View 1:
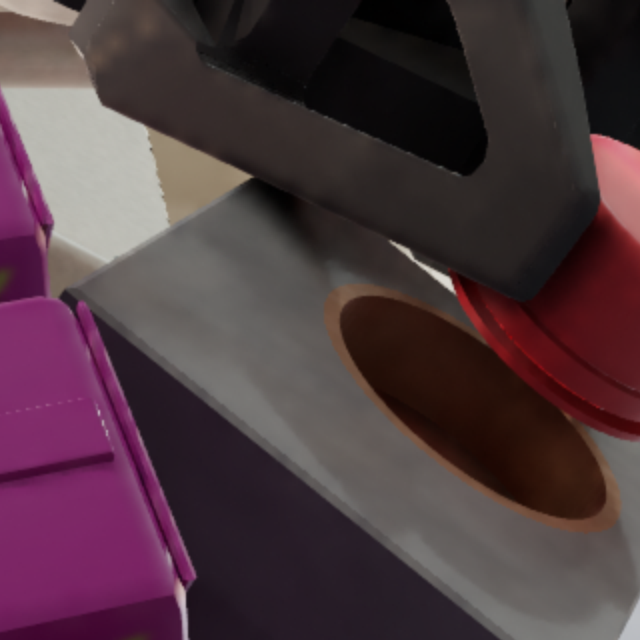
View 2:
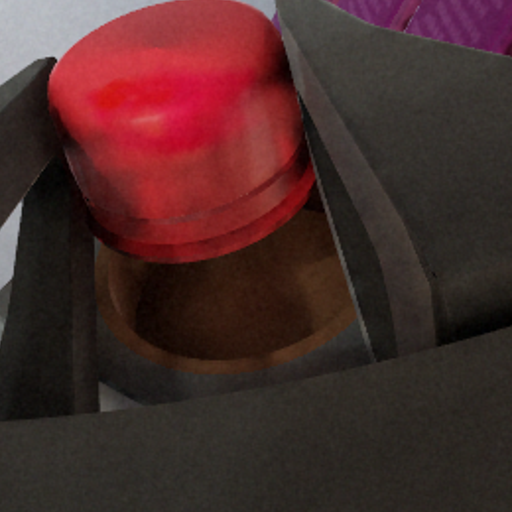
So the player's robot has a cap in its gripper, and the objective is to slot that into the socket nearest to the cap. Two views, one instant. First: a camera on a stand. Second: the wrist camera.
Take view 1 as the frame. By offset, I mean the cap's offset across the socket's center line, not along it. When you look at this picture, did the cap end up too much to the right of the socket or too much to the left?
right
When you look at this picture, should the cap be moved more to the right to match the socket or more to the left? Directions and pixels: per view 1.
left
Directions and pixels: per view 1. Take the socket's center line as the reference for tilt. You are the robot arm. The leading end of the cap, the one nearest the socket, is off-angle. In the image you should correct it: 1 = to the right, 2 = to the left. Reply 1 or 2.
1
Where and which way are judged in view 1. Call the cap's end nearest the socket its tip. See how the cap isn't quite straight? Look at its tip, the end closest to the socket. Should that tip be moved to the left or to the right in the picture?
Right
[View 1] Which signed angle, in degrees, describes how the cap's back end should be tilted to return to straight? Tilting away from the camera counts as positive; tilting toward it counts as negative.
+4°
